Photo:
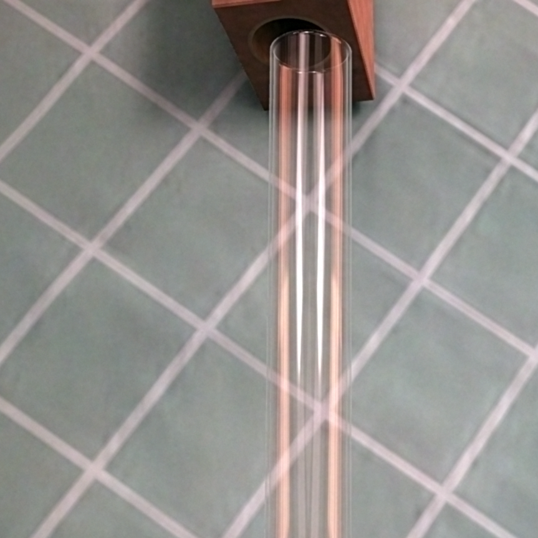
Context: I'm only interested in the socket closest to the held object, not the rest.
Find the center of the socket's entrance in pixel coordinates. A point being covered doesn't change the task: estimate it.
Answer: [292, 44]
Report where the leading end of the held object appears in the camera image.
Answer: [311, 50]
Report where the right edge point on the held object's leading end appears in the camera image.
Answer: [351, 52]
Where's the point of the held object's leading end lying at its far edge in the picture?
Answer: [310, 70]
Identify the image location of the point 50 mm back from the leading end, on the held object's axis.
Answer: [309, 249]
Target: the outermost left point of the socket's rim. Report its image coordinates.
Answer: [252, 42]
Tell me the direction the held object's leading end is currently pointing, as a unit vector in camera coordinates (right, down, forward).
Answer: [0.00, -0.99, 0.11]
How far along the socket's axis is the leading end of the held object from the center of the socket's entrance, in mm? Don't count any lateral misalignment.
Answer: 11 mm
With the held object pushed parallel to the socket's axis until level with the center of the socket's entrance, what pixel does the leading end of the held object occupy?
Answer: [310, 13]
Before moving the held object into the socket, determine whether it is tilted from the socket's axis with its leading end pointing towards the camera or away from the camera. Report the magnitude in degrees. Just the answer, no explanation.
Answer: towards, 7 degrees
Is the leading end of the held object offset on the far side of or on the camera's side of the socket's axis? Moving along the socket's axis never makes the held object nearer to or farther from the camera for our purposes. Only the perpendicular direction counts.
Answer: camera's side
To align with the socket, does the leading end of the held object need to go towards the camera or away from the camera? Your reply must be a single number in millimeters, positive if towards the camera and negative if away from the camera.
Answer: -12
